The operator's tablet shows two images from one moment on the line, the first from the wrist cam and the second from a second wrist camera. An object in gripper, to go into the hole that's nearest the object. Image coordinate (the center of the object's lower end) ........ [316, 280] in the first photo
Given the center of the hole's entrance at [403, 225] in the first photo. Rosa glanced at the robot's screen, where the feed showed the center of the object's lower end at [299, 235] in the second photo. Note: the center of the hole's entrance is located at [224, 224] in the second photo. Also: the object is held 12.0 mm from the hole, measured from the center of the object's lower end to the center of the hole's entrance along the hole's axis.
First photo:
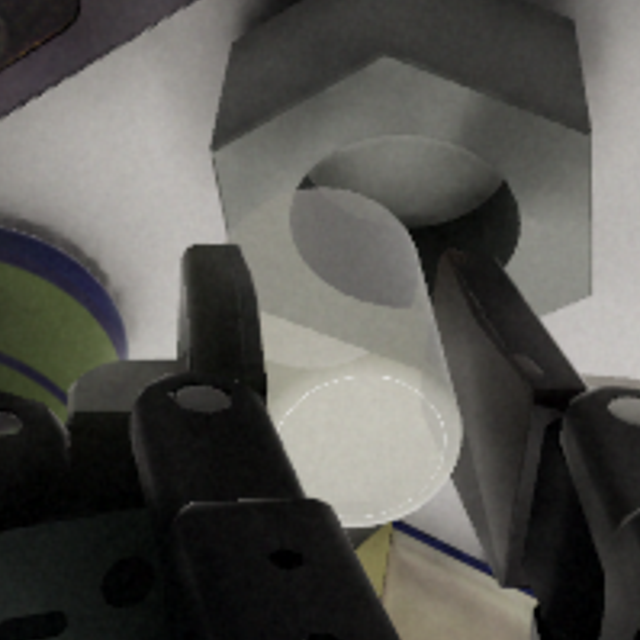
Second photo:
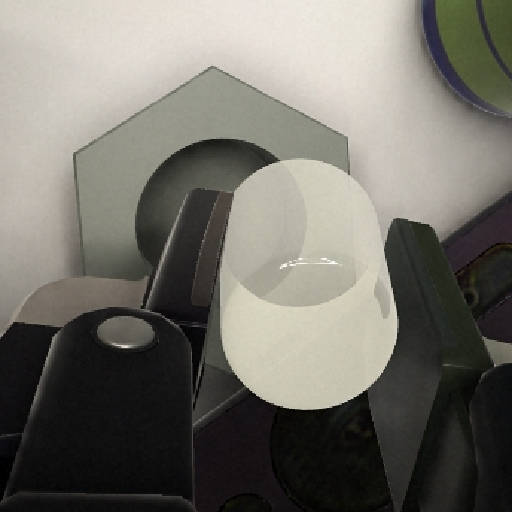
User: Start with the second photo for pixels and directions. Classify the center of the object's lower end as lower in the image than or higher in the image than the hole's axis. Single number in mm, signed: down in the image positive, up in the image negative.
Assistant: 0.9

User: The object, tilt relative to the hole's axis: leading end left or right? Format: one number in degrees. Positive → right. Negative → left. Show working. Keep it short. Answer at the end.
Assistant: Leading end at [299, 235]
30 mm back along its center line: [309, 314]
If it were straight, that would be at [358, 264]
The difference has a component of 46.0 px left
At about 7.39 px/mm, that's 46.0 / 7.39 = 6.2 mm
Its back end leans asin(6.2 / 30) = 12° that way, so its leading end points right
Answer: 12

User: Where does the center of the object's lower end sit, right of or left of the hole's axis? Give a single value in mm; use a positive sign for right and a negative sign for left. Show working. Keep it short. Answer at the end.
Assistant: Leading end at [299, 235], hole at [224, 224]
Gap along the axis ≈ 12.0 mm
Pushed straight in, it lands at [283, 226]
Its miss has a component of 59.2 px right
Scale that way ≈ 5.41 px/mm
Offset = 59.2 / 5.41 = 10.9 mm
Answer: 10.9

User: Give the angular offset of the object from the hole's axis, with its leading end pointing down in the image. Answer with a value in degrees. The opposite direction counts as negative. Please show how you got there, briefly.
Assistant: Leading end at [299, 235]
30 mm back along its center line: [309, 314]
If it were straight, that would be at [358, 264]
The difference has a component of 49.2 px down in the image
At about 7.65 px/mm, that's 49.2 / 7.65 = 6.4 mm
Its back end leans asin(6.4 / 30) = 12° that way, so its leading end points up in the image
Answer: -12
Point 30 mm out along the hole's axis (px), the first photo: [399, 392]
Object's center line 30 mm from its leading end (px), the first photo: [352, 417]
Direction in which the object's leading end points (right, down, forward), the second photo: [-0.10, -0.28, 0.95]
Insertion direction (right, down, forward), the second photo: [-0.31, -0.07, 0.95]
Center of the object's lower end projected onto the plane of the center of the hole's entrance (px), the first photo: [321, 219]

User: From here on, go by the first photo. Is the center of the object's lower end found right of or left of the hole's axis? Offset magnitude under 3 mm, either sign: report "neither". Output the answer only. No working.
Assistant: Left

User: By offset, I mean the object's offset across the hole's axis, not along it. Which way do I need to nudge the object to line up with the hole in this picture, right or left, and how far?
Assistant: Right, 11.0 mm

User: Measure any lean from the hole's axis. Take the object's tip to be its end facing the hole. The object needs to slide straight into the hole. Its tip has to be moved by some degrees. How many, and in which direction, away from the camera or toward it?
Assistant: 14 degrees, toward the camera.

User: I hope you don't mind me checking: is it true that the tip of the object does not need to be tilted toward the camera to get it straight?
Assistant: No
